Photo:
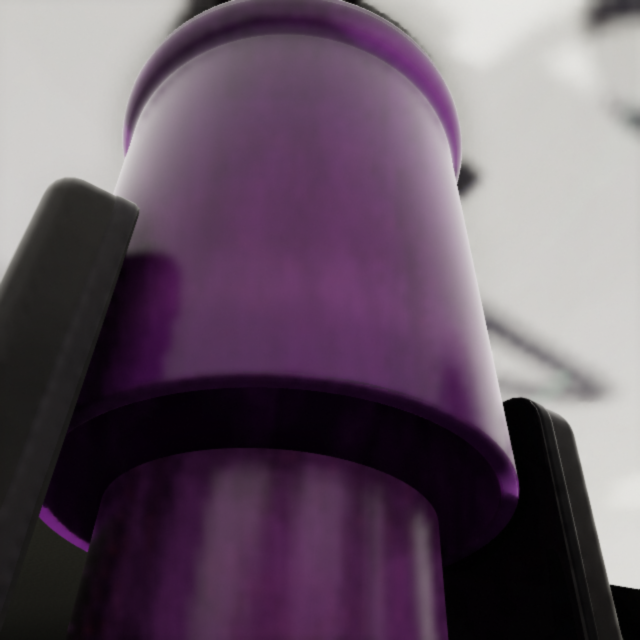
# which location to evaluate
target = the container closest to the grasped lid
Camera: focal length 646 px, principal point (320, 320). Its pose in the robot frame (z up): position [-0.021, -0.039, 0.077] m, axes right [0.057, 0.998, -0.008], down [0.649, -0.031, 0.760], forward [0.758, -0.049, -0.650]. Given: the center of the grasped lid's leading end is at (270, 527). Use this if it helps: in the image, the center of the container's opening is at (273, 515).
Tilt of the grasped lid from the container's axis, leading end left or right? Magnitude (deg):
1° right
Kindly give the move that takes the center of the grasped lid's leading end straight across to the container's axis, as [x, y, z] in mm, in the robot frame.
[0.1, 0.1, 0.0]
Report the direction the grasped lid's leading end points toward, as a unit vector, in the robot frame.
[-0.02, 0.03, -1.00]
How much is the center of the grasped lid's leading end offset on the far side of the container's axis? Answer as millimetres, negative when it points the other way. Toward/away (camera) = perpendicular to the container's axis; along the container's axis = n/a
0.0
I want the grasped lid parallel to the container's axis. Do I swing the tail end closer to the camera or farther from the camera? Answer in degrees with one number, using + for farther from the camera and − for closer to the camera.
-1
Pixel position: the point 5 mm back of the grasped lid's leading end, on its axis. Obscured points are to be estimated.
(265, 586)
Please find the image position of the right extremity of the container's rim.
(492, 524)
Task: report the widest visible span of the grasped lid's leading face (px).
337
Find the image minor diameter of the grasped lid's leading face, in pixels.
131
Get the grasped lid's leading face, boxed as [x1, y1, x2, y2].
[101, 448, 437, 581]
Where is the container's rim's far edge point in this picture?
(268, 588)
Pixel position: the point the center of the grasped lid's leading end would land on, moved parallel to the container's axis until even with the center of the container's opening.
(271, 514)
